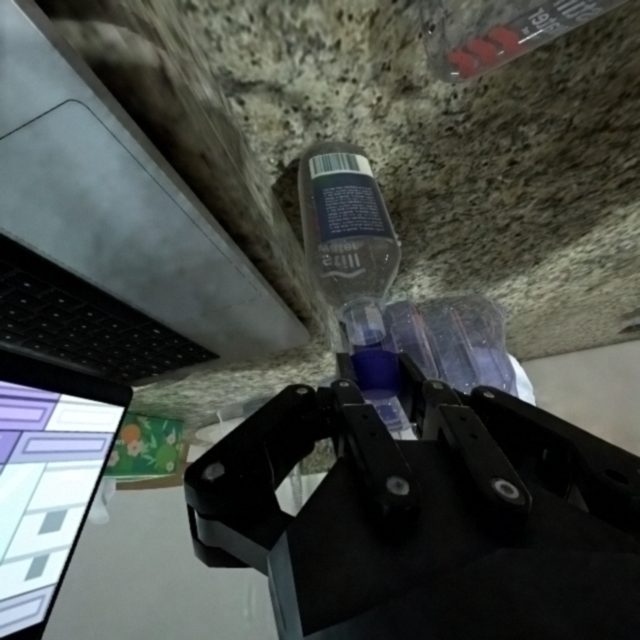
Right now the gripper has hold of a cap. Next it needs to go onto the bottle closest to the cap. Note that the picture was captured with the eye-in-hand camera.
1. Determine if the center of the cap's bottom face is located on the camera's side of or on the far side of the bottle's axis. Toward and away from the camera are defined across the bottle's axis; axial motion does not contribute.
camera's side
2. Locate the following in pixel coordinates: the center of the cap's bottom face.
x=372, y=359
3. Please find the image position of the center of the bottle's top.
x=367, y=337
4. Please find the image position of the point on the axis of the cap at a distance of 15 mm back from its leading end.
x=374, y=385
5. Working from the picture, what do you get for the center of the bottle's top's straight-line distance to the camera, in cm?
17.9 cm
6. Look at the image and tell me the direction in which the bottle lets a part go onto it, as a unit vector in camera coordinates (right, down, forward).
[-0.11, -0.86, 0.51]
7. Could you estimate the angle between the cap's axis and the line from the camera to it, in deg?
68
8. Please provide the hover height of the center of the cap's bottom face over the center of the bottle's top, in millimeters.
17.0
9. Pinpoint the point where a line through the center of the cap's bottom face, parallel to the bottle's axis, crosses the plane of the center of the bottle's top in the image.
x=366, y=334
